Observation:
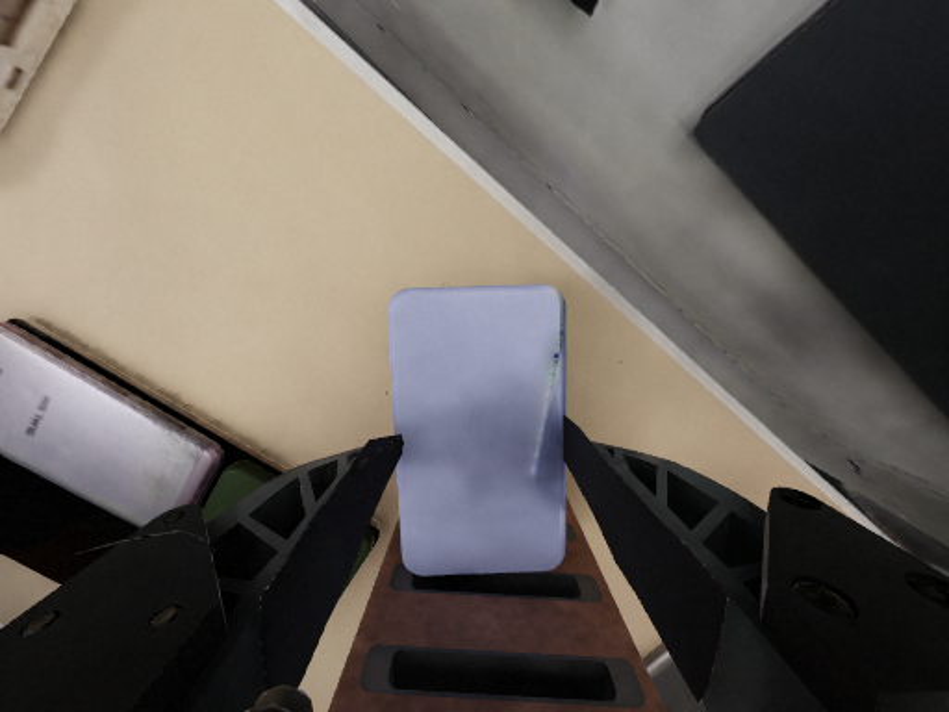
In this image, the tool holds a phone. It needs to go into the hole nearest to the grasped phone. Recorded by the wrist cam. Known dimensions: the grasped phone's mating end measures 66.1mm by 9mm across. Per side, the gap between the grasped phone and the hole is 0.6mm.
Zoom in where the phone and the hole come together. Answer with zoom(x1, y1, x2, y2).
zoom(260, 170, 760, 670)
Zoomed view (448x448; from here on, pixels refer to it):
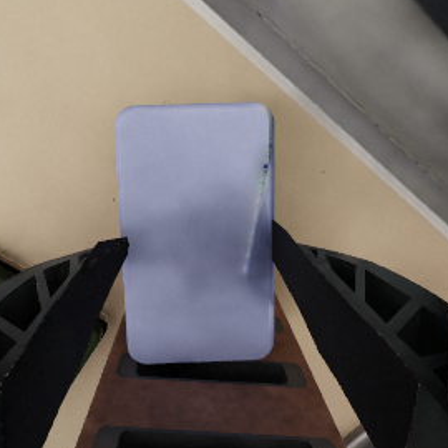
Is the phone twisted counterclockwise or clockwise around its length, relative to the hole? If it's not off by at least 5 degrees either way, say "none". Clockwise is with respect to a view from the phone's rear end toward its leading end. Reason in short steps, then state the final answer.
Across its leading end, its midline runs from [138, 359] to [263, 354]
Matched to the hole, that would run from [138, 358] to [263, 355]
So it's rolled about 1° counterclockwise
Answer: none
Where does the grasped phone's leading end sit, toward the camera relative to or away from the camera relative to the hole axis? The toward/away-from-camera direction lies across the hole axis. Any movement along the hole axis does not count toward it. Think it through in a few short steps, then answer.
Leading end at [200, 357], hole at [211, 369]
Gap along the axis ≈ 2.3 mm
Pushed straight in, it lands at [200, 361]
Its miss has a component of 6.7 px away from the camera
Scale that way ≈ 1.88 px/mm
Offset = 6.7 / 1.88 = 3.6 mm
Answer: away
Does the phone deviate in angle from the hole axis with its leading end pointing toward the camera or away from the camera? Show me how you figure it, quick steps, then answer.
Leading end at [200, 357]
50 mm back along its center line: [198, 252]
If it were straight, that would be at [208, 255]
The difference has a component of 2.3 px away from the camera
At about 1.08 px/mm, that's 2.3 / 1.08 = 2.1 mm
Its rear end leans asin(2.1 / 50) = 2° that way, so its leading end points toward the camera
Answer: toward
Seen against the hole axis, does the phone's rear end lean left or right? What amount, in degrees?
left, 5 degrees
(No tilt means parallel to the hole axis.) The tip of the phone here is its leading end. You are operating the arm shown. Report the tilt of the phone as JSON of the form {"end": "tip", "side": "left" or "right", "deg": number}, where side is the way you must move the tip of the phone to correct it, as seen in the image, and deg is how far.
{"end": "tip", "side": "left", "deg": 5}
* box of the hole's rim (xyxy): [135, 356, 287, 383]
